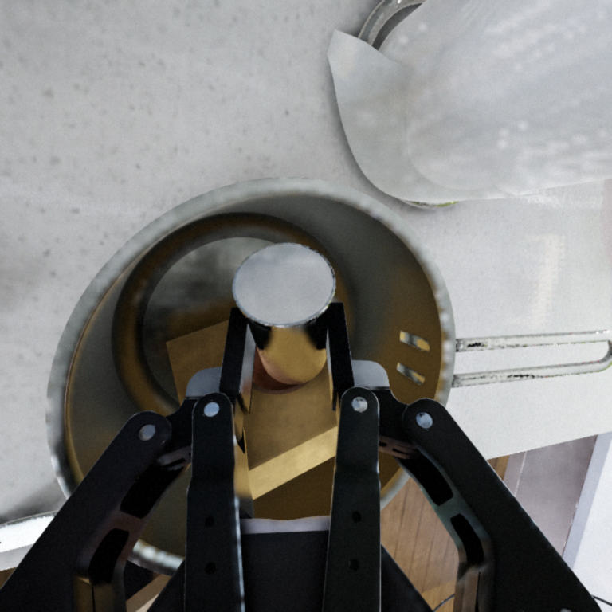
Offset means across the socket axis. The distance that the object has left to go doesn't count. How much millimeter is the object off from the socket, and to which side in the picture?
7.4 mm to the right

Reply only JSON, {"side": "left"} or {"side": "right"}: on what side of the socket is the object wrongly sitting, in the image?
{"side": "right"}

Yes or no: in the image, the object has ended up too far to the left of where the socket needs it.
No

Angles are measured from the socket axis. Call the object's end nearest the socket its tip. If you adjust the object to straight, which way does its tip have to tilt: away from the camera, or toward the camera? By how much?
Toward the camera, 17.5 degrees

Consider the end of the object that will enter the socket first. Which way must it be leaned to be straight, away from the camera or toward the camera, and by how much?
Toward the camera, 17.5°

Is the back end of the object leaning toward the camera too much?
Yes
